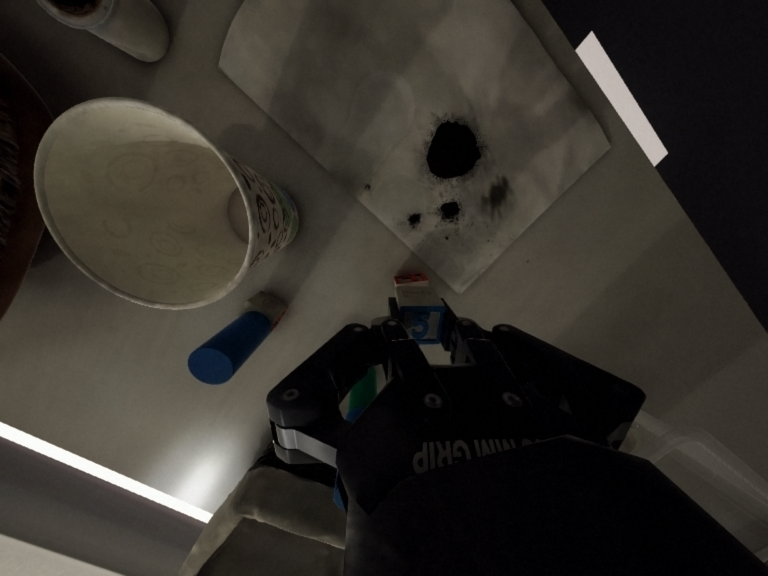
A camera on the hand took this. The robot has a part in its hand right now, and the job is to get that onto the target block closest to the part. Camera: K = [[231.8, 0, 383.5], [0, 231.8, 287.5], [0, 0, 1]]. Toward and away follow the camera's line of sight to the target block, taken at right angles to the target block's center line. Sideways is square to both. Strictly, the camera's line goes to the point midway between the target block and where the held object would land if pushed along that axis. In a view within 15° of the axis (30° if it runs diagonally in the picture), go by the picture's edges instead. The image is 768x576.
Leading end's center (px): (413, 304)
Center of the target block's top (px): (414, 298)
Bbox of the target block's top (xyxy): [396, 279, 431, 315]
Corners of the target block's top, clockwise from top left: (396, 284), (429, 279), (431, 311), (399, 315)
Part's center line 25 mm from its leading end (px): (419, 321)
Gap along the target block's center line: 29.8 mm
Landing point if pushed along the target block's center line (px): (407, 291)
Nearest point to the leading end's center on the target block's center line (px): (420, 311)
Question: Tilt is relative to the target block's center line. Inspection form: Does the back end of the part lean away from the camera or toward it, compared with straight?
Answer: The back end leans 6.6° away from the camera.
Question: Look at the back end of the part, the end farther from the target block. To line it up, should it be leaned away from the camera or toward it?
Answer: Toward it
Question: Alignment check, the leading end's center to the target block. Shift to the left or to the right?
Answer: Right
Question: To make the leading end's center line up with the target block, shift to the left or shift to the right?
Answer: Right
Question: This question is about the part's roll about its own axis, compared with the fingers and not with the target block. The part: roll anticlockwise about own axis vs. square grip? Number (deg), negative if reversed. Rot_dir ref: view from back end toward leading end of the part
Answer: 0.4
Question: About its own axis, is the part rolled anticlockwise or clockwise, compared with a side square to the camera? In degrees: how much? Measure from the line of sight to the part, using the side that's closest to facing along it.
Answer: Clockwise, 20.9 deg
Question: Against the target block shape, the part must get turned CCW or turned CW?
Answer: CCW
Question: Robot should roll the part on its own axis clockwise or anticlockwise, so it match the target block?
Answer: anticlockwise
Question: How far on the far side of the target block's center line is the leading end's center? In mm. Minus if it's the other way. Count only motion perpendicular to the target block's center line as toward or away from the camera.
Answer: -7.8
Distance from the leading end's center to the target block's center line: 8.3 mm
